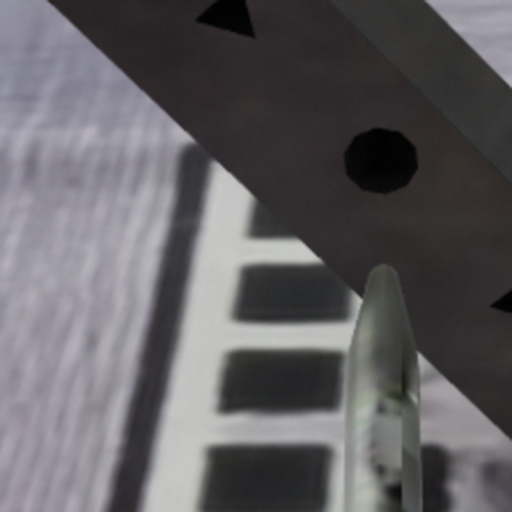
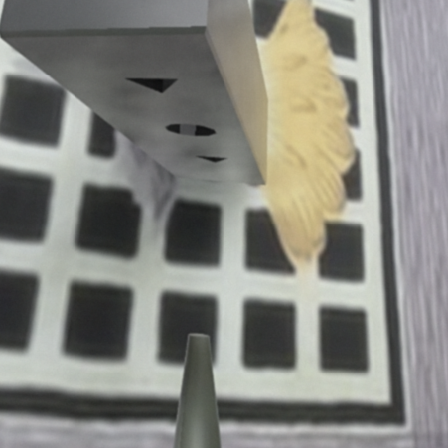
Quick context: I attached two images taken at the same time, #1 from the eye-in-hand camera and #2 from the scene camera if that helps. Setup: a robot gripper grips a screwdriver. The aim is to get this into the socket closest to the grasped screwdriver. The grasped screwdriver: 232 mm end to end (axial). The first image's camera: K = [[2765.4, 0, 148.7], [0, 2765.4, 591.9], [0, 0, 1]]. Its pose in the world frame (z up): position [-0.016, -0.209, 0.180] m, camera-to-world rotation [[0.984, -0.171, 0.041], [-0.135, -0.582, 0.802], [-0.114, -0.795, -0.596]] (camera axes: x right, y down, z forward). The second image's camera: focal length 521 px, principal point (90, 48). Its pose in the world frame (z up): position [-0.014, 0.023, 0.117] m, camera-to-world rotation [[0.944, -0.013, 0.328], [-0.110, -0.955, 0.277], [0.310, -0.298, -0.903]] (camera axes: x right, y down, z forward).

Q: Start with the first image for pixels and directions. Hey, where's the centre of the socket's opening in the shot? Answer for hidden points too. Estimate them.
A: (380, 161)
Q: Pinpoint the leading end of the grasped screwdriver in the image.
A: (383, 276)
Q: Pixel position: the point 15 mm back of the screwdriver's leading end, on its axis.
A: (380, 365)
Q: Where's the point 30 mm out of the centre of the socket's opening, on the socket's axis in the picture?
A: (362, 322)
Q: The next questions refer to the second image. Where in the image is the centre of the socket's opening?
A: (190, 130)
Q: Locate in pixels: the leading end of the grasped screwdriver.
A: (198, 334)
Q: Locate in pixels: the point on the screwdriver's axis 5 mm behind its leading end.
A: (197, 380)
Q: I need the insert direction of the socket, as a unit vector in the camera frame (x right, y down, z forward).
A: [0.14, -0.93, 0.35]
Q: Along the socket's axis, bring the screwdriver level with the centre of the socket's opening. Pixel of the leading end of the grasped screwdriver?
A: (210, 130)
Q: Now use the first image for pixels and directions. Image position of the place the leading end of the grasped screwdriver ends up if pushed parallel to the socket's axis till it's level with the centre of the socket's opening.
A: (398, 138)
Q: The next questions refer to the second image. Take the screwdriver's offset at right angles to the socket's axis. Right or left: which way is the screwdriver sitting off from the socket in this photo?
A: right
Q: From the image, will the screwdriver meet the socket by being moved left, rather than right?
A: Yes
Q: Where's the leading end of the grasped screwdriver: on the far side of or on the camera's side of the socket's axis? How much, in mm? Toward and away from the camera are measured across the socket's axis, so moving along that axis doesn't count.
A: 1 mm to the camera's side
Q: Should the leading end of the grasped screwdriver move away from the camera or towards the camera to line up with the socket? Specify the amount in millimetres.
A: 1 mm away
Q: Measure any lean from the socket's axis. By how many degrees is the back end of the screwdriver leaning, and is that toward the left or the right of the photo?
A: 2°, toward the right.
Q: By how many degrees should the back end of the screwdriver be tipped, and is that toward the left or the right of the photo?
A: 2°, toward the left.
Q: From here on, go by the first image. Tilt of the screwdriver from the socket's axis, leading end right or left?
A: left
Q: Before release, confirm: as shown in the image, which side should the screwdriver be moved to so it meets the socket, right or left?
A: Left
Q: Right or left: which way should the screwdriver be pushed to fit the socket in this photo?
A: It should be pushed to the left.
